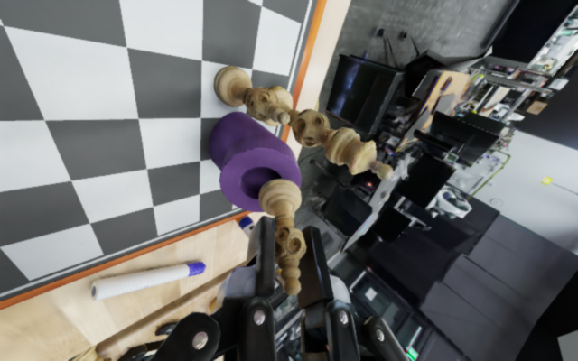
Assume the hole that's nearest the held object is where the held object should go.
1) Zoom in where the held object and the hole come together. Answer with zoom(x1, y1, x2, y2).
zoom(170, 140, 380, 350)
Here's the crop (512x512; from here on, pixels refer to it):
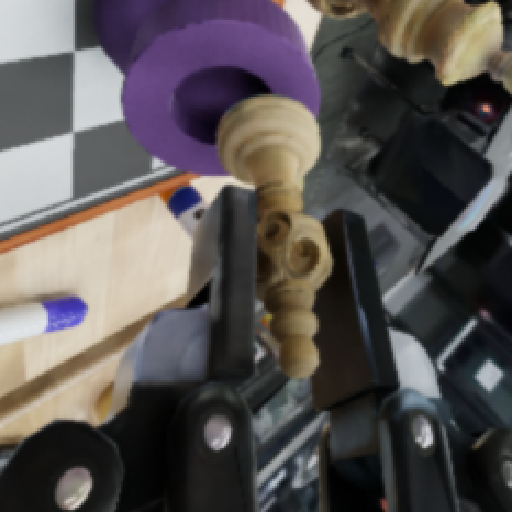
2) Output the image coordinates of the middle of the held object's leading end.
x=267, y=131
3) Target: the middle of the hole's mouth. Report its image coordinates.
x=223, y=108
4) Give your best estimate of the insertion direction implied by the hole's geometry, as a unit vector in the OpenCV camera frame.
[-0.12, -0.60, 0.79]
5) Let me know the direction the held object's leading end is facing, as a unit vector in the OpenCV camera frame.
[-0.11, -0.58, 0.81]
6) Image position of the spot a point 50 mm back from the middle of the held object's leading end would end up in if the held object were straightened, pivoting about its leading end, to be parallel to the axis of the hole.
x=287, y=286
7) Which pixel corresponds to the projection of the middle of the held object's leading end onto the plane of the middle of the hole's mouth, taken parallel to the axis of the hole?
x=264, y=110
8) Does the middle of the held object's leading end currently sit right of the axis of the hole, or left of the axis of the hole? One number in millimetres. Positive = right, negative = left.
13
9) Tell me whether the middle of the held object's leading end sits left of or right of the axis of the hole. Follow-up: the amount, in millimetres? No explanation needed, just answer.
right, 13 mm
